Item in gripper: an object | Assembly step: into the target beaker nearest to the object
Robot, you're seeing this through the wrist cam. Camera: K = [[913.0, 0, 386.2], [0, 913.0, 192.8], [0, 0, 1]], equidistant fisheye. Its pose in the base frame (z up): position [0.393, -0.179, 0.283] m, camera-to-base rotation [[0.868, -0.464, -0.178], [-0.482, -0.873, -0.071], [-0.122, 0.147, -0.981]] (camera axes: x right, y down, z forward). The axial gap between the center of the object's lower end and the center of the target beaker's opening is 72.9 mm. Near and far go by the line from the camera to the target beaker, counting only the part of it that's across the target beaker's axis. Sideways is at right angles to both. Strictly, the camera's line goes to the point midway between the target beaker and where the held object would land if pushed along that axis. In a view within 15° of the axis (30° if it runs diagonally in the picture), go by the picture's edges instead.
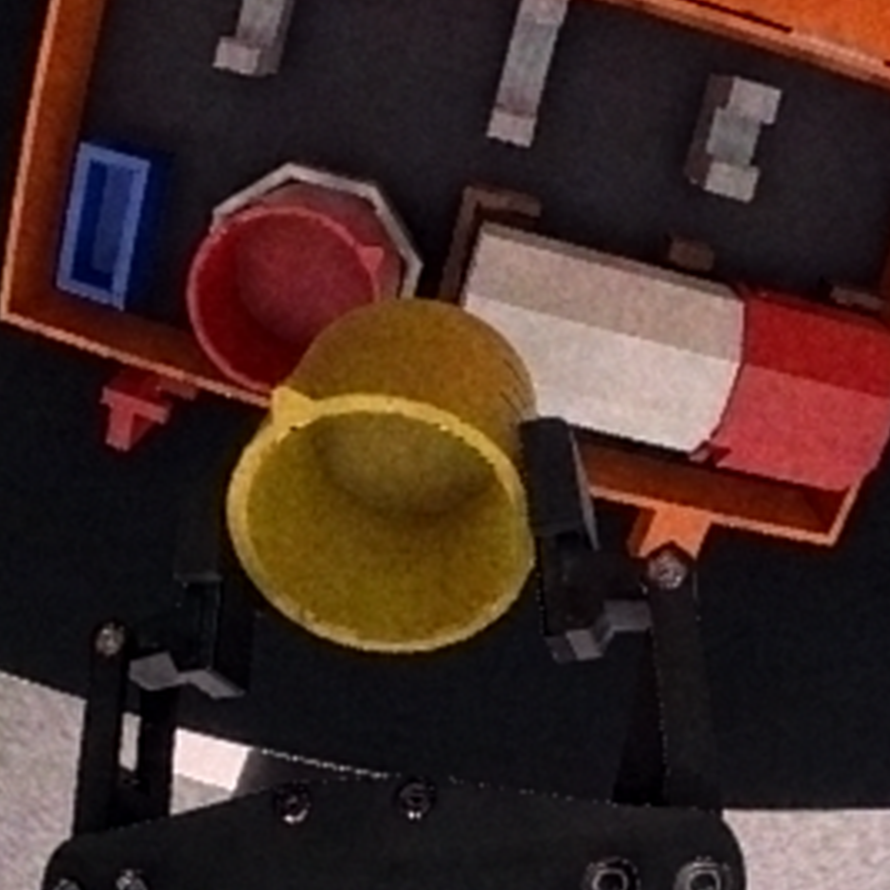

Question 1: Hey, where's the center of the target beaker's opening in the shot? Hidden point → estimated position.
[282, 303]
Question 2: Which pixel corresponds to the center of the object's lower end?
[413, 413]
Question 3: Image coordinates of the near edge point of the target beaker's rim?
[324, 224]
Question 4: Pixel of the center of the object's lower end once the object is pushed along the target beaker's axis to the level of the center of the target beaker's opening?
[439, 311]
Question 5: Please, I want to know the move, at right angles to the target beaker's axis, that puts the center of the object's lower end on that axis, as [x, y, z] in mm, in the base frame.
[-37.5, 21.5, 0.0]
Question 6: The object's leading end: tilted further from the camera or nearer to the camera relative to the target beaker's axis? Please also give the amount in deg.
Nearer, 4 deg
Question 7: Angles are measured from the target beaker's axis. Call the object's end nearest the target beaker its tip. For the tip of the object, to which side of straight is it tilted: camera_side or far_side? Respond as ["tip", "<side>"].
["tip", "camera_side"]
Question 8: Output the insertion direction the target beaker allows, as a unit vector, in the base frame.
[0.00, 0.00, -1.00]
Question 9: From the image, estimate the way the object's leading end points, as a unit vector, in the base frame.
[0.06, 0.05, -1.00]
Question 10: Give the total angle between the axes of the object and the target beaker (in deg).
4 deg
